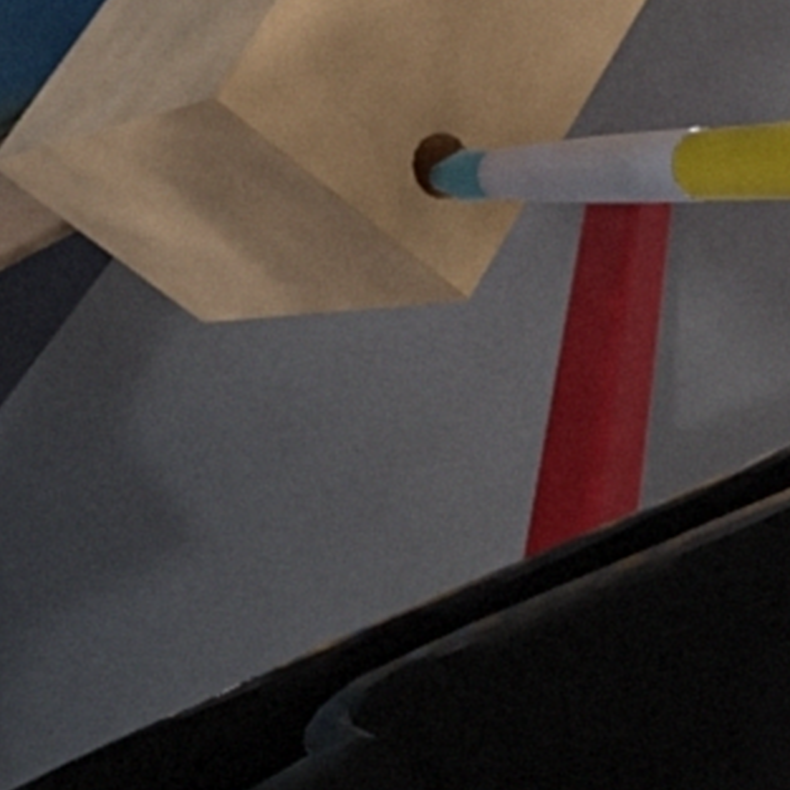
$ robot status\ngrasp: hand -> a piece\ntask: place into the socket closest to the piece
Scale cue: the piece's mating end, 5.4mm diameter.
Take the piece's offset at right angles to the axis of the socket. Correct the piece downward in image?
No
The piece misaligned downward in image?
Yes
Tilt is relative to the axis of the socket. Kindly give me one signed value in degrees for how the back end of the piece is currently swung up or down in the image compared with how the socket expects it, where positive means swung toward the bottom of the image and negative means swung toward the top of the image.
+3°
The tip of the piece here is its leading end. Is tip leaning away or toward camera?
away
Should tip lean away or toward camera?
toward
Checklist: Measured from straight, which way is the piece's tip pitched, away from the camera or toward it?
The tip is pitched 3° away from the camera.
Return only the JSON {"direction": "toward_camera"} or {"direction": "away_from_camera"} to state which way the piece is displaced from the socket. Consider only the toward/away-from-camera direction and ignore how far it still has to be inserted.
{"direction": "toward_camera"}
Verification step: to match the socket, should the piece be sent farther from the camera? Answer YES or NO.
YES
